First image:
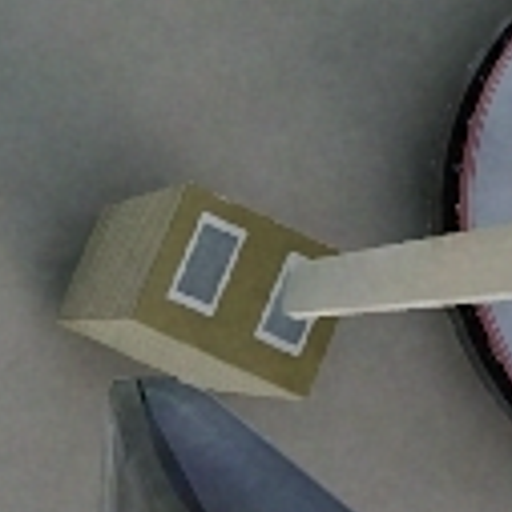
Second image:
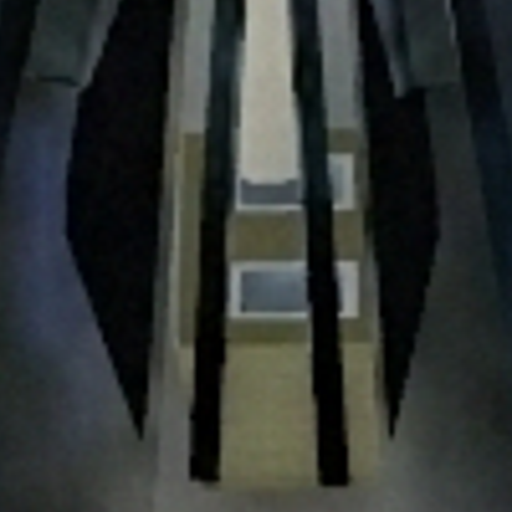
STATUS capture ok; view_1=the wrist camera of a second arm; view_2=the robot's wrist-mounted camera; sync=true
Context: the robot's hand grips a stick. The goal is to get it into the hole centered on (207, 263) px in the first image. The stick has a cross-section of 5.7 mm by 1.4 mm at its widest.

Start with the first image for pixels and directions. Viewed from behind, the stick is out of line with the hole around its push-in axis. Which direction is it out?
Counterclockwise

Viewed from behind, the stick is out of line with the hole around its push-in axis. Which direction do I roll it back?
Clockwise

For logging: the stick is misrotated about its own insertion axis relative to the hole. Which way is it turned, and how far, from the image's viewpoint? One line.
counterclockwise 8 degrees

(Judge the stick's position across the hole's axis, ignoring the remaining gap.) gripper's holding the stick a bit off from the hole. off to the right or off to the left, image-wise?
to the right

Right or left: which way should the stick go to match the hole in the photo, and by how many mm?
Left, 5 mm

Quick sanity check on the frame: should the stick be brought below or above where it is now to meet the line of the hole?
Above

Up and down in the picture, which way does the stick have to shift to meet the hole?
Up

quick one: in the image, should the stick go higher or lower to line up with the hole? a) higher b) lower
a
